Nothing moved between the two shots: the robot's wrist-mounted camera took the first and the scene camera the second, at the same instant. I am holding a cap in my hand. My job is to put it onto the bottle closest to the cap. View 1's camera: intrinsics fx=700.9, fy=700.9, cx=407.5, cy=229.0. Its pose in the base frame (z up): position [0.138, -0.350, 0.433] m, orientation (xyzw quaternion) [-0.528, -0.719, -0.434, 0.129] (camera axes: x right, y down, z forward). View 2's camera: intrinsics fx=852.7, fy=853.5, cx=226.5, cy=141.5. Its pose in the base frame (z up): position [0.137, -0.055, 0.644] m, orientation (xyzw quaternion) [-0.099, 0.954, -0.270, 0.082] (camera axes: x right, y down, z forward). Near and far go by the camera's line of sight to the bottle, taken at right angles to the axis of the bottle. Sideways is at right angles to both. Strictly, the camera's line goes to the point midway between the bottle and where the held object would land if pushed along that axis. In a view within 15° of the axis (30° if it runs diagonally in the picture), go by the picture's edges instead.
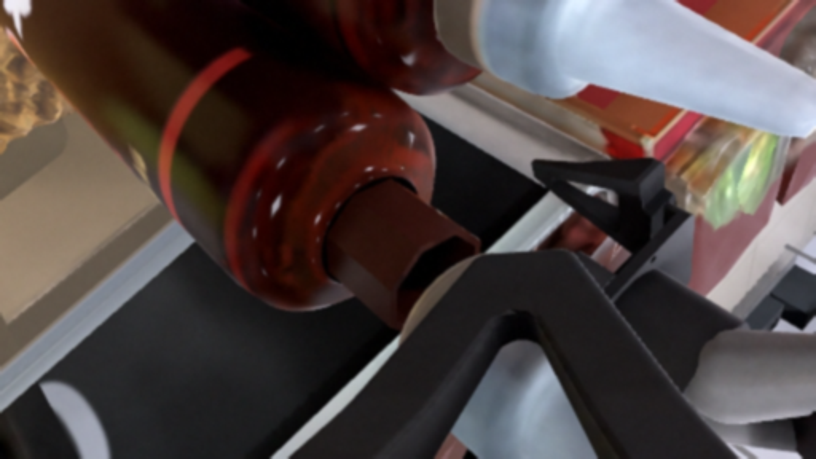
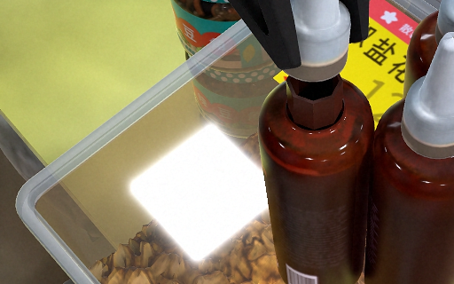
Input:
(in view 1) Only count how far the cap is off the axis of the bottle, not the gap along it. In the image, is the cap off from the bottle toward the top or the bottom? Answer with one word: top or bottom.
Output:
bottom

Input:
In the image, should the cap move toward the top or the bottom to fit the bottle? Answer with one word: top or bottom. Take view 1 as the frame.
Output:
top

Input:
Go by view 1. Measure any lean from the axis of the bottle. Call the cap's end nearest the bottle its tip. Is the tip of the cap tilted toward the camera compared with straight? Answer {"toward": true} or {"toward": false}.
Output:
{"toward": false}

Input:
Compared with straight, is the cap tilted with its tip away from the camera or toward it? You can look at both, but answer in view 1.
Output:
It's tilted with its tip away from the camera.

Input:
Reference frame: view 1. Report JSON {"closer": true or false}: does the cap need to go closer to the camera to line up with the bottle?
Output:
{"closer": false}

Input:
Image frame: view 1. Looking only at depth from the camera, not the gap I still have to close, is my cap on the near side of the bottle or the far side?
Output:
It's on the near side.
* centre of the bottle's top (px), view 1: (436, 283)
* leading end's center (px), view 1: (465, 327)
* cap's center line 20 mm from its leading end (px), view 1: (552, 399)
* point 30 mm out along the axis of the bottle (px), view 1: (569, 389)
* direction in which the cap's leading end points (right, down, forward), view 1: [-0.57, -0.42, 0.71]
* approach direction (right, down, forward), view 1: [-0.64, -0.49, 0.59]
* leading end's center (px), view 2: (310, 56)
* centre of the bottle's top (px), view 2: (314, 80)
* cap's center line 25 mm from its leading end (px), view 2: (315, 8)
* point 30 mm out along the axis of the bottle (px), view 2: (312, 32)
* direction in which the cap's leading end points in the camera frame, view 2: [0.01, 0.63, 0.77]
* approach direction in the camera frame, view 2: [0.10, 0.53, 0.84]
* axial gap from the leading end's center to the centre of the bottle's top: 11.0 mm
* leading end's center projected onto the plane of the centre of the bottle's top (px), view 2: (311, 73)
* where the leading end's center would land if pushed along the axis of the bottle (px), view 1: (421, 291)

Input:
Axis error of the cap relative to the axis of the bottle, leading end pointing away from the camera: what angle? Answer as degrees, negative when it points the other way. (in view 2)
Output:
-7

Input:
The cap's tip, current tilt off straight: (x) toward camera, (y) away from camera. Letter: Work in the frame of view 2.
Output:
x
